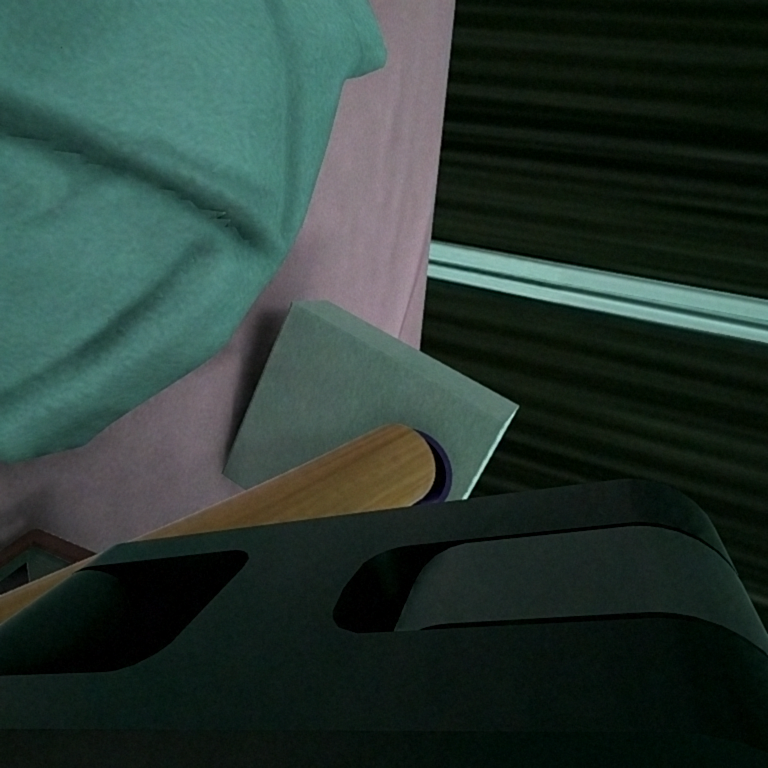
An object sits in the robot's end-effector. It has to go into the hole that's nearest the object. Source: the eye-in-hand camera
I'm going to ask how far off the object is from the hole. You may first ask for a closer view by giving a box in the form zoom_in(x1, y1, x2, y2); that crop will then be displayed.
zoom_in(250, 310, 480, 540)
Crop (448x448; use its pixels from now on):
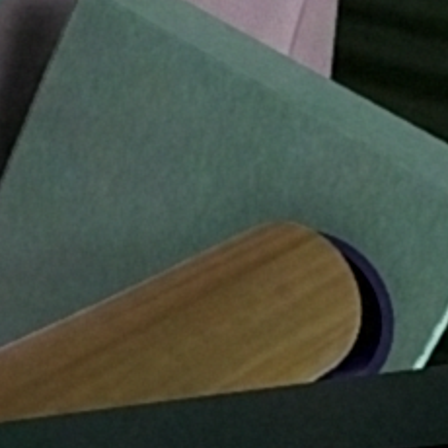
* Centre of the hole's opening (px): [307, 316]
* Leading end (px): [294, 295]
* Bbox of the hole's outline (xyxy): [236, 242, 381, 390]
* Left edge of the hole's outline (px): [236, 309]
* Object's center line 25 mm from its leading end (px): [212, 343]
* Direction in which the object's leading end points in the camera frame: [0.52, -0.18, 0.84]
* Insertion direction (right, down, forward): [0.35, -0.14, 0.93]
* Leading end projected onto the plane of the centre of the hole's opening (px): [319, 275]
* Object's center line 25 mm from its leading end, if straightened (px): [240, 339]
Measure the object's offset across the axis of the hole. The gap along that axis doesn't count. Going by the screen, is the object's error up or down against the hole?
The error is up on the screen.
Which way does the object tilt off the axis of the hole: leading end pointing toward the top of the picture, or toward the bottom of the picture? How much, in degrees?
3° up
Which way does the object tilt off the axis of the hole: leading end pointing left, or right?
Right
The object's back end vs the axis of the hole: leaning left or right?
Left
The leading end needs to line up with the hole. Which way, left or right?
Left
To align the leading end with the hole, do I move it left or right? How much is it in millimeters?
2.2 mm left
